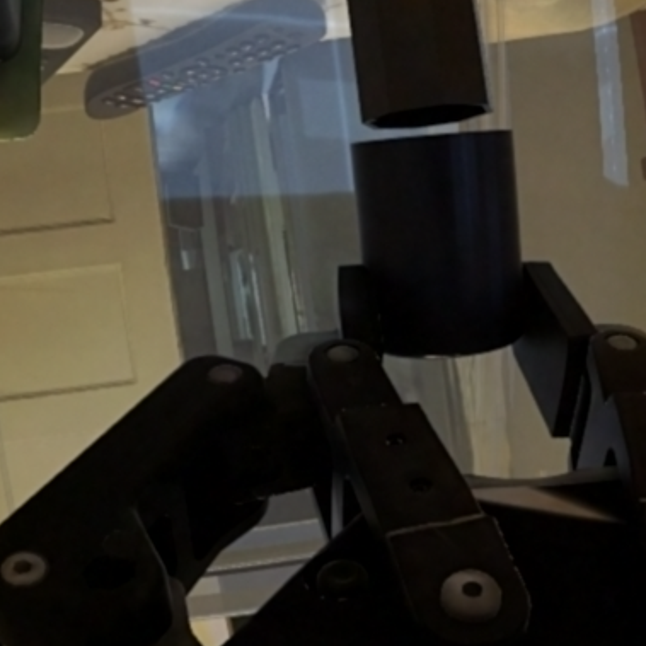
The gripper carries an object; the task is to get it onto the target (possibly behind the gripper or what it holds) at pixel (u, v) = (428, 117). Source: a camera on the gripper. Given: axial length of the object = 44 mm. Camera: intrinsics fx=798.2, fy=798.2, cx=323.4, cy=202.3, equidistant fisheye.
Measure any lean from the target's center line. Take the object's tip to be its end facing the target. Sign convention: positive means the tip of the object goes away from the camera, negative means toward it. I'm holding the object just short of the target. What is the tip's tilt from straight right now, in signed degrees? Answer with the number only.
-6
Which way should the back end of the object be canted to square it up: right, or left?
It should be canted right.
